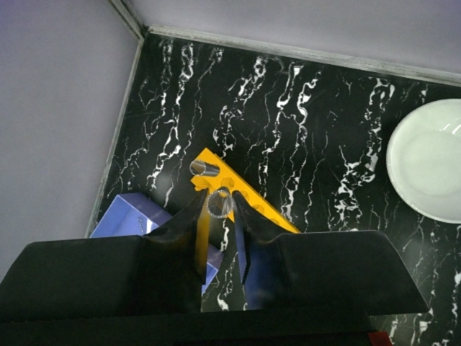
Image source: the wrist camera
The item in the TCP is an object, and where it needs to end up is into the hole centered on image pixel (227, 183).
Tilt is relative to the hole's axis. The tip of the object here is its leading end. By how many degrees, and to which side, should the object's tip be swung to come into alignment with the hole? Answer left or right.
7 degrees, right

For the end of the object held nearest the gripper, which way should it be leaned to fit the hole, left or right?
left

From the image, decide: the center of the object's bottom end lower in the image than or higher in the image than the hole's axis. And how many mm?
lower, 13 mm

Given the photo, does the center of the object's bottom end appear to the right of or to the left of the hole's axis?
left

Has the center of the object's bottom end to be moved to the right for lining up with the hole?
yes
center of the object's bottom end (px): (223, 191)
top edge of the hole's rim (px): (227, 176)
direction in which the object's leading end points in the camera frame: [-0.02, 0.05, 1.00]

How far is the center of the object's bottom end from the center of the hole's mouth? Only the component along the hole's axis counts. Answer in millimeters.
Hard to tell when looking along the axis: roughly 0 to 22 mm. A side view would help.
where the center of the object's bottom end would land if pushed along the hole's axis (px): (223, 191)
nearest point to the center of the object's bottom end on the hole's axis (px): (227, 183)
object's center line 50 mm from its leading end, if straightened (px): (218, 193)
